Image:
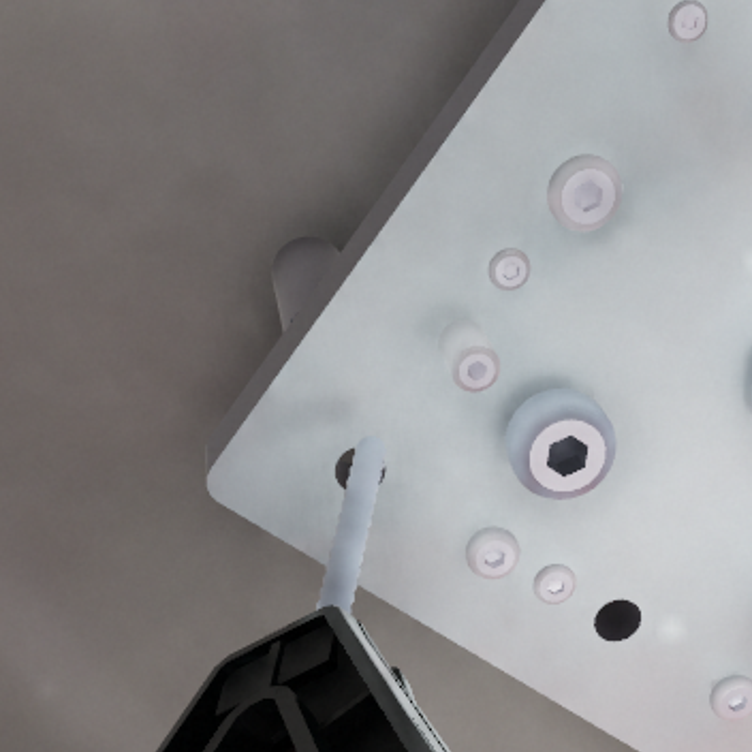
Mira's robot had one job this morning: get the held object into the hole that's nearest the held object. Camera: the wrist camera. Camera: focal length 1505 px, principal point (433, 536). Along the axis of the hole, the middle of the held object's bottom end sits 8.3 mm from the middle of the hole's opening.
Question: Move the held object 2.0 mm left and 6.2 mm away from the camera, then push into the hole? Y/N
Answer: No. Tilt the held object's rear end 19 degrees right and 12 degrees toward the camera, pivoting on its leading end. Then make that move, and guide it straight in.
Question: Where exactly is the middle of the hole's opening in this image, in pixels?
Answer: (360, 470)
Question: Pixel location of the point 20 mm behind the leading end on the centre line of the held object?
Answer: (342, 570)
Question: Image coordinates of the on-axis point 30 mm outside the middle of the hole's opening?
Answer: (394, 593)
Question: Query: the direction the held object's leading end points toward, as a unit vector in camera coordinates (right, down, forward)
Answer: [0.12, -0.67, 0.74]
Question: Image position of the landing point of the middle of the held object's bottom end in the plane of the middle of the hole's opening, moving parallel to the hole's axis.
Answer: (363, 418)
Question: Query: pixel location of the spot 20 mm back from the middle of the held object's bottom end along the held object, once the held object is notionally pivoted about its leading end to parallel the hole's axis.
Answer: (396, 526)
